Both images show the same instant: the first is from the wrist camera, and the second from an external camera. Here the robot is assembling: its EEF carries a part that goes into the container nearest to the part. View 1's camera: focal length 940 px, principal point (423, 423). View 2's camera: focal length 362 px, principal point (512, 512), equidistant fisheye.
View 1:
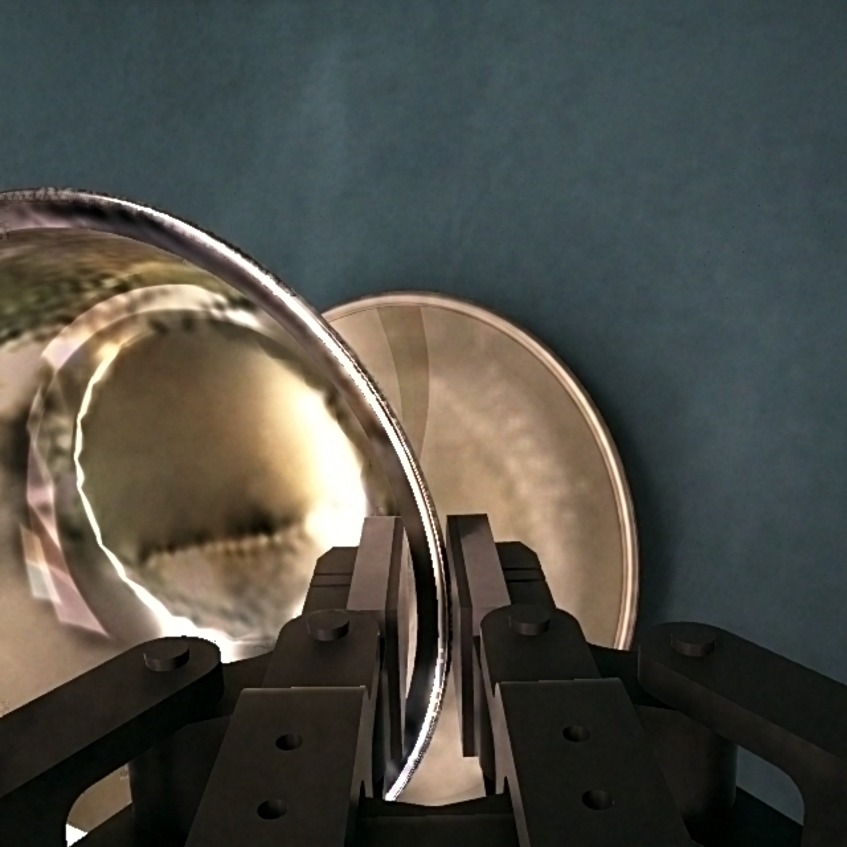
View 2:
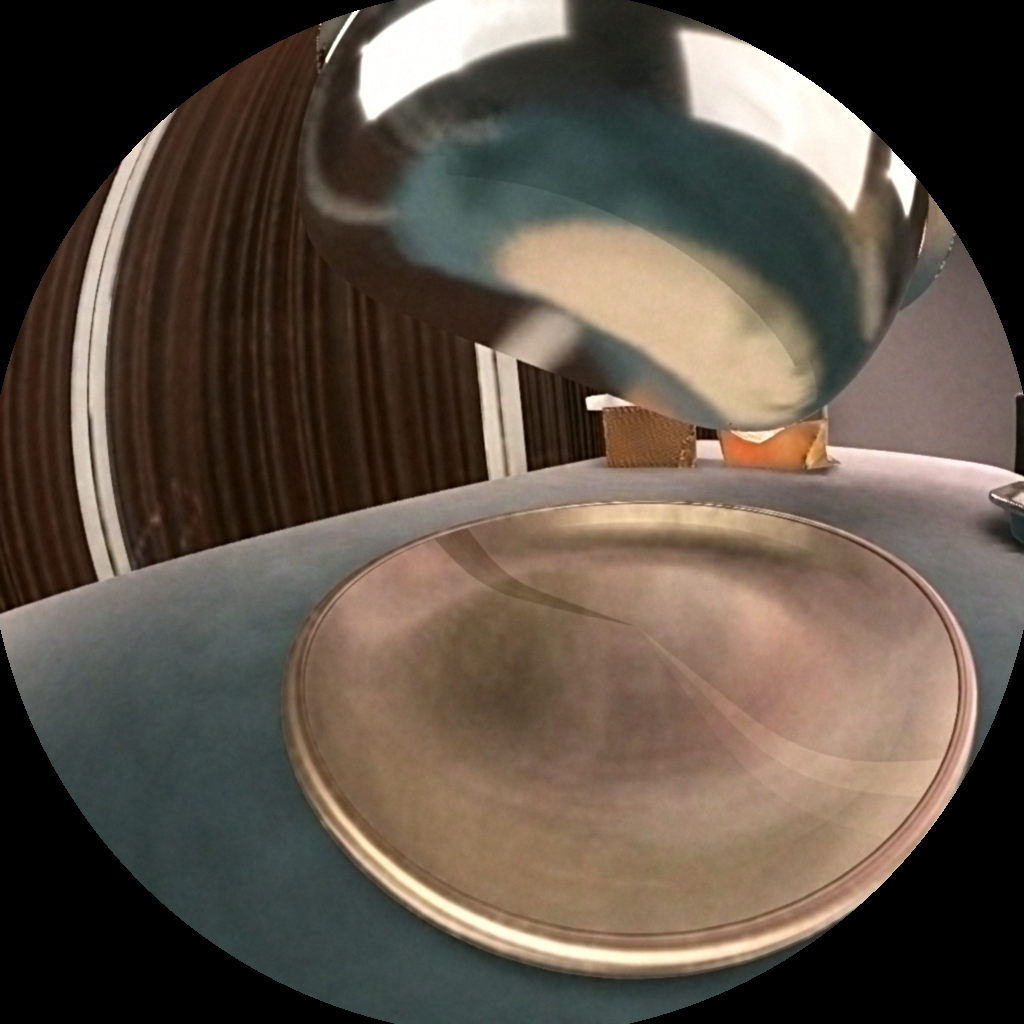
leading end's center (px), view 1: (220, 487)
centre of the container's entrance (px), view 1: (370, 559)
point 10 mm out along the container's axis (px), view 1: (346, 559)
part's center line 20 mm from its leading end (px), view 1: (168, 522)
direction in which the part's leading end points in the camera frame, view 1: [0.31, -0.27, 0.91]
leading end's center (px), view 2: (540, 351)
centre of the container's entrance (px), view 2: (640, 569)
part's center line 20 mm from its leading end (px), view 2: (577, 262)
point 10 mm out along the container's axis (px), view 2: (641, 522)
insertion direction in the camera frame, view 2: [0.09, 0.97, 0.23]
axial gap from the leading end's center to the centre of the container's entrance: 44.0 mm
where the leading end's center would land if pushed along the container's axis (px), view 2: (557, 573)
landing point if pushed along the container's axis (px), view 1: (343, 500)
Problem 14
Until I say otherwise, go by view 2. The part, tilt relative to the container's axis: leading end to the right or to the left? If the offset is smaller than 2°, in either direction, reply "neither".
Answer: left
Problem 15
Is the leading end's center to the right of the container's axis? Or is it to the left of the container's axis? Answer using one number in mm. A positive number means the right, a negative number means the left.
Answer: -17.1
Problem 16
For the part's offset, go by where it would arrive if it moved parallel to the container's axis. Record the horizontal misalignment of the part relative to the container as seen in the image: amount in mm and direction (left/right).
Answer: 17.1 mm left
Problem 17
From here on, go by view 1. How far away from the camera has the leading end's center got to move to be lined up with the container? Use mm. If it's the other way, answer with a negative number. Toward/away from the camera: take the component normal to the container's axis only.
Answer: -9.5
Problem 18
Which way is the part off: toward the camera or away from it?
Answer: Away from the camera, 9.5 mm.
